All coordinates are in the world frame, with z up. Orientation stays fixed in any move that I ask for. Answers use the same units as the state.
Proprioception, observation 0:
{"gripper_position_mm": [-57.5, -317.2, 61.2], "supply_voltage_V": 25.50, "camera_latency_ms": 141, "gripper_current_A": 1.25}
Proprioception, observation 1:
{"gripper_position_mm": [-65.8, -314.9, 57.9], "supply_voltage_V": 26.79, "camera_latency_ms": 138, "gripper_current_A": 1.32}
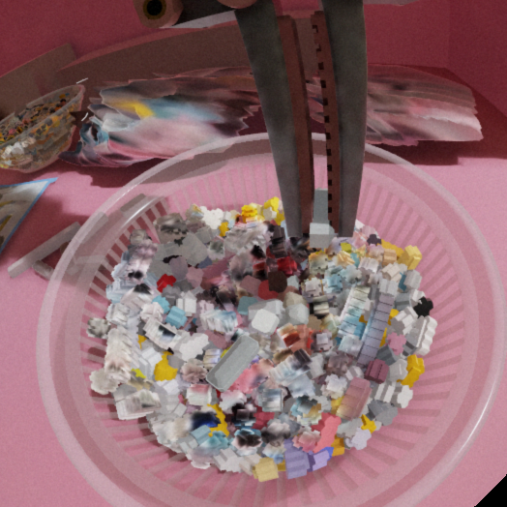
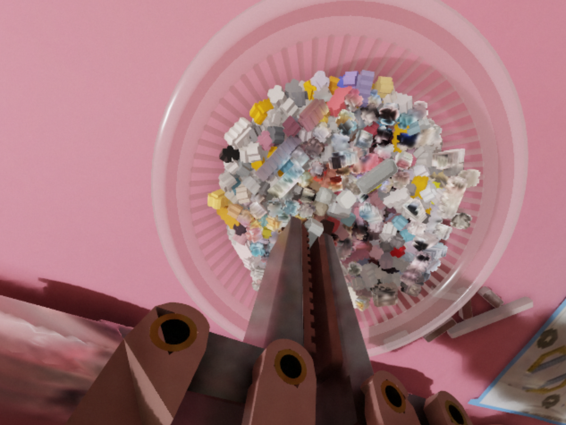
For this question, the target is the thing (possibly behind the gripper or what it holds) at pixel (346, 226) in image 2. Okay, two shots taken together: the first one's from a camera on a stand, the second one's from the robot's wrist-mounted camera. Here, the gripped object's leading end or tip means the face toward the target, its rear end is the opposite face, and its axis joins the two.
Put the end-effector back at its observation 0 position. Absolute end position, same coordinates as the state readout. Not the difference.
[-57.5, -317.2, 61.2]
